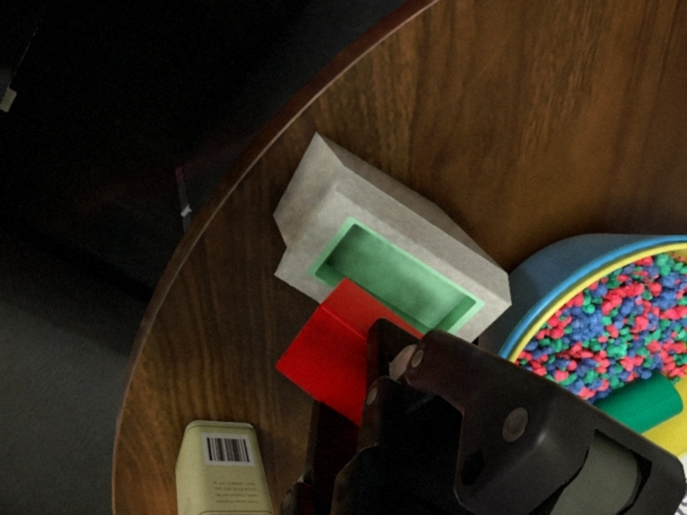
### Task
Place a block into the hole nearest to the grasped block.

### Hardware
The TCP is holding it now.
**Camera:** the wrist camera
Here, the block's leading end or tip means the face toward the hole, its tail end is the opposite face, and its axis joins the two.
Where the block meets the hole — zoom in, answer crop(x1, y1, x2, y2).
crop(300, 150, 610, 460)
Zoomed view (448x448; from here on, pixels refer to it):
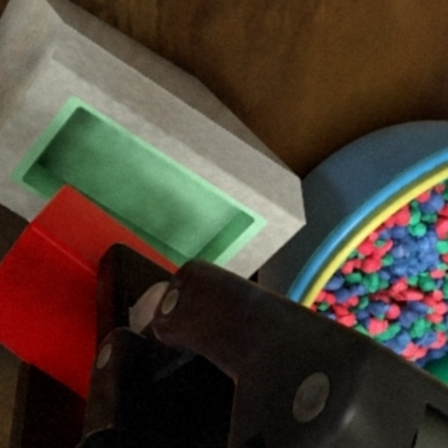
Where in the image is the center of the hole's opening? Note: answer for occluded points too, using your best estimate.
[137, 199]
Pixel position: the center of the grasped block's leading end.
[130, 297]
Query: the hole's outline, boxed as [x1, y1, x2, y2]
[20, 104, 256, 285]
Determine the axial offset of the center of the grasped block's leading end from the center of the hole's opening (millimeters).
43.1
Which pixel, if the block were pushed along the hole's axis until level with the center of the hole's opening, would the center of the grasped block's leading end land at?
[144, 199]
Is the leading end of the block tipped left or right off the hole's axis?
Right
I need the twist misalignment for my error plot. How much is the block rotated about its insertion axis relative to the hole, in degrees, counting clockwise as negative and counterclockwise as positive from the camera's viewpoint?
2°
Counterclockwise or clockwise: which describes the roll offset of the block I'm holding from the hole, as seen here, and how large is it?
Counterclockwise, 2°.
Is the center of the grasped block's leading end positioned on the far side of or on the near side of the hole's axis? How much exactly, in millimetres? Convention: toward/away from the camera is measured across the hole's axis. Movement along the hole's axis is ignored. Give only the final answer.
0.4 mm to the near side
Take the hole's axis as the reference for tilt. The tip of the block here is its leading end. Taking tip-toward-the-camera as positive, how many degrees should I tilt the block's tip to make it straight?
15 degrees
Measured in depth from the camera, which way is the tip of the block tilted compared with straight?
Away from the camera
